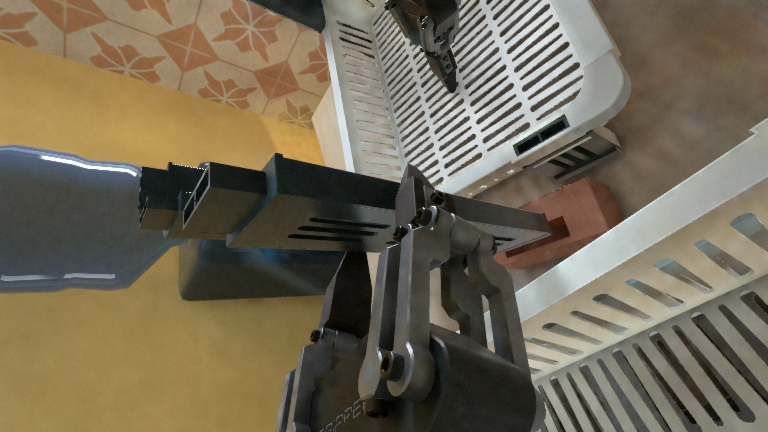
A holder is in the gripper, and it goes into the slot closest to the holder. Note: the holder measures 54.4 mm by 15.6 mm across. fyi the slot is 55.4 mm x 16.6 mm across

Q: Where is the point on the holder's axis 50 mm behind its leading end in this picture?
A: [489, 233]
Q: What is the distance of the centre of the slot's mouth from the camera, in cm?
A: 30.5 cm
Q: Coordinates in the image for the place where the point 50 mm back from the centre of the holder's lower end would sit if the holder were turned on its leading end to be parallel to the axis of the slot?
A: [488, 233]
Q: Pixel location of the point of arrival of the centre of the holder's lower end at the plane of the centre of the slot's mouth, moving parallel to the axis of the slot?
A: [536, 239]
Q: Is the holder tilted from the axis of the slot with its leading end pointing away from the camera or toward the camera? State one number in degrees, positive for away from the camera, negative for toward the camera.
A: 1
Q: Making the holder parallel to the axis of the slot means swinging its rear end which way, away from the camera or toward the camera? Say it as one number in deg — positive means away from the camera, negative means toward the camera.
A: 1
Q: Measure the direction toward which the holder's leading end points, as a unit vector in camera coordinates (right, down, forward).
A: [0.77, 0.10, 0.63]
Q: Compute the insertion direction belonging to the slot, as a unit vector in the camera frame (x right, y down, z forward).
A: [0.77, 0.11, 0.62]
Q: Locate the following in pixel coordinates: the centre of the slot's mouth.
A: [533, 238]
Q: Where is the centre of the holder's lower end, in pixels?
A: [526, 238]
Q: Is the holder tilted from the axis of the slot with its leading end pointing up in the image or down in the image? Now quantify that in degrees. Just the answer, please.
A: 0°
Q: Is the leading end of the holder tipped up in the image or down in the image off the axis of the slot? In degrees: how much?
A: 0°
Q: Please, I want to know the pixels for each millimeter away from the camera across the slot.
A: 1.2
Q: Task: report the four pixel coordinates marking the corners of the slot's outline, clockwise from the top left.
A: [501, 240], [562, 215], [570, 235], [507, 258]
